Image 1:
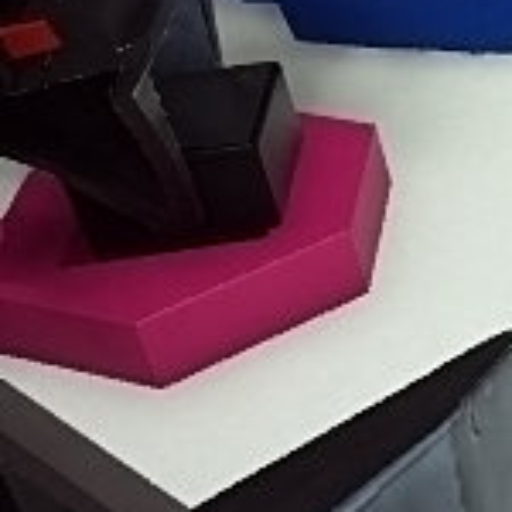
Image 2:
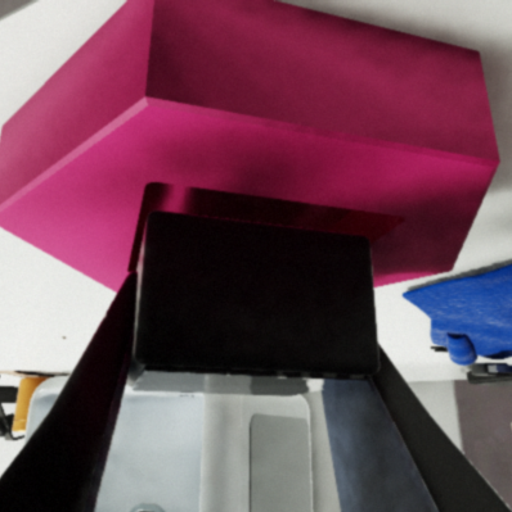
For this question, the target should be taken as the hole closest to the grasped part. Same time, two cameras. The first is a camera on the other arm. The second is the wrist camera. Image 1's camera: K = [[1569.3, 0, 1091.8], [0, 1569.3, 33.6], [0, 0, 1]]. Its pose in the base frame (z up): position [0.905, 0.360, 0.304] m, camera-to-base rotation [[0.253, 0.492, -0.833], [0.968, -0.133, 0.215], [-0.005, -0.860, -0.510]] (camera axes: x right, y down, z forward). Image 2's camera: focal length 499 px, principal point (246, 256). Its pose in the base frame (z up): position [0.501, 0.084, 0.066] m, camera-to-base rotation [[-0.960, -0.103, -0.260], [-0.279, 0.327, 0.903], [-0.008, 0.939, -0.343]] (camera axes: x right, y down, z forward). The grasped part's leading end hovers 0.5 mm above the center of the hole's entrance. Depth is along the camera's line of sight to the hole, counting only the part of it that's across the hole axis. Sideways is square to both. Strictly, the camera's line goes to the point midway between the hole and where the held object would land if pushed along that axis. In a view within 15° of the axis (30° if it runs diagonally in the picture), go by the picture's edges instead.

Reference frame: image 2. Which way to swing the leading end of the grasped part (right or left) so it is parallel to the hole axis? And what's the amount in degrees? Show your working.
Leading end at (237, 259)
30 mm back along its center line: (234, 382)
If it were straight, that would be at (235, 381)
The difference has a component of 0.8 px left
At about 4.36 px/mm, that's 0.8 / 4.36 = 0.2 mm
Its back end leans asin(0.2 / 30) = 0° that way
=> 0°
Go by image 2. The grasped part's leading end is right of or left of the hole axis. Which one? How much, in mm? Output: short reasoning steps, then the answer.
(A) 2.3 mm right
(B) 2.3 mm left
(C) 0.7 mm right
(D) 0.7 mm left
Leading end at (237, 259), hole at (247, 249)
Gap along the axis ≈ 0.5 mm
Pushed straight in, it lands at (237, 257)
Its miss has a component of 9.5 px left
Scale that way ≈ 4.08 px/mm
Offset = 9.5 / 4.08 = 2.3 mm
=> B
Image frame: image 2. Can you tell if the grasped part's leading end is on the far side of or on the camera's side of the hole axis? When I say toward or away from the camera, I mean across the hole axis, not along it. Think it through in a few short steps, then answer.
Image 2: leading end at (237, 259), hole at (247, 249)
Image 1: leading end at (204, 196), hole at (183, 199)
Let g be the gap along the axis, d the offset away from image 2's camera, and s the offset to the right in image 2
s ≈ -2.3 mm
In image 2 it looks 2.5 mm out along the axis: 0.93 g + 0.36 d = 2.5
In image 1 it looks 5.3 mm across the axis (right is positive): 1.0 d + 0.1 s = 5.3
Solving: g = 0.5 mm, d = 5.5 mm
=> far side
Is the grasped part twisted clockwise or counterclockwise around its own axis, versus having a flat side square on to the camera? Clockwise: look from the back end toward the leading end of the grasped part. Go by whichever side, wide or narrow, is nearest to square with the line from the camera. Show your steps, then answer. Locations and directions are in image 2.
Across its leading end, its midline runs from (140, 249) to (326, 268)
Square to the camera, that would run from (141, 257) to (332, 261)
So it's rolled about 14° clockwise
=> clockwise
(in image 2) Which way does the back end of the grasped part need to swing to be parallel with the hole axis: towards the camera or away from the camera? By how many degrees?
0°
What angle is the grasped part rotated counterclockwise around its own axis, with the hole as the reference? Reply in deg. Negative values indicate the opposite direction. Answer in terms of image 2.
1
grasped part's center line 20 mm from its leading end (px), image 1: (184, 141)
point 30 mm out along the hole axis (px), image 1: (152, 115)
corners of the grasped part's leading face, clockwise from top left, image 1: (130, 164), (305, 139), (282, 230), (91, 259)
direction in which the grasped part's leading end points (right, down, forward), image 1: [0.00, 0.86, 0.51]
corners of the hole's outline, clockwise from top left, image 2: (146, 180), (409, 217), (305, 289), (126, 273)
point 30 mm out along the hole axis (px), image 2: (246, 376)
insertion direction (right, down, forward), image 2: [0.01, -0.94, 0.34]
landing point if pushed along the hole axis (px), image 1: (205, 197)
